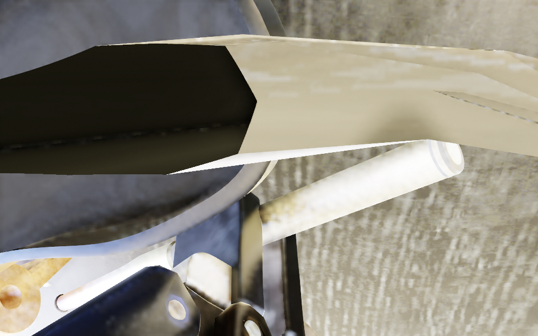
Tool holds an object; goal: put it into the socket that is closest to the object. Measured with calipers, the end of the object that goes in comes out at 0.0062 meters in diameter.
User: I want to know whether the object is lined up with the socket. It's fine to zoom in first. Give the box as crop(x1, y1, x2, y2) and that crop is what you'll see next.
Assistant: crop(0, 166, 170, 336)
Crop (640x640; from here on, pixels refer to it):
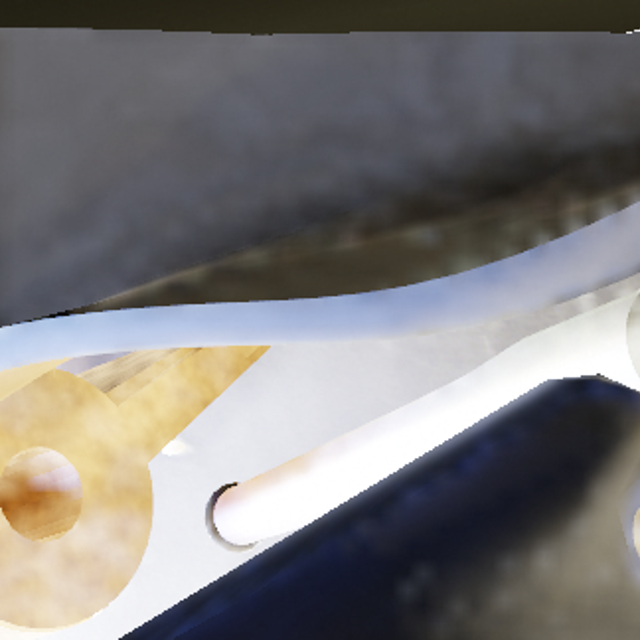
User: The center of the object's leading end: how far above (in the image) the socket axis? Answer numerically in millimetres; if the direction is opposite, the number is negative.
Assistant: -7
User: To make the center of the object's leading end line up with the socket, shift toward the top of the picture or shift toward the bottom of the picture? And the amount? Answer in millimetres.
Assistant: up, 7 mm
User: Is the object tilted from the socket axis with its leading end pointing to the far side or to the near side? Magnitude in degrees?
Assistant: far side, 7 deg
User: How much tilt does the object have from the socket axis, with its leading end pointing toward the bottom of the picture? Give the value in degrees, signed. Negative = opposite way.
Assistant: 2
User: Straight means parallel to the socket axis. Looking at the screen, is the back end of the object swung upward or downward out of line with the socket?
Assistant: upward
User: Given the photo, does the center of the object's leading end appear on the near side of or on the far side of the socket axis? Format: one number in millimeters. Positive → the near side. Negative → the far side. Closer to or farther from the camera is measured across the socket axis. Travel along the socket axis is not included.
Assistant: -10
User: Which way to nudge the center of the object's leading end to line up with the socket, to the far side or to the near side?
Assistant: near side
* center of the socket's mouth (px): (41, 494)
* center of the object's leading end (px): (234, 518)
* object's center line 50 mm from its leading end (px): (600, 375)
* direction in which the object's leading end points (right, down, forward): [-0.74, 0.34, 0.58]
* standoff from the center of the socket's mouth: 10 mm
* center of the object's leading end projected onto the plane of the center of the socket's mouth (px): (160, 542)
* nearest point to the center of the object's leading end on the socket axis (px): (115, 468)
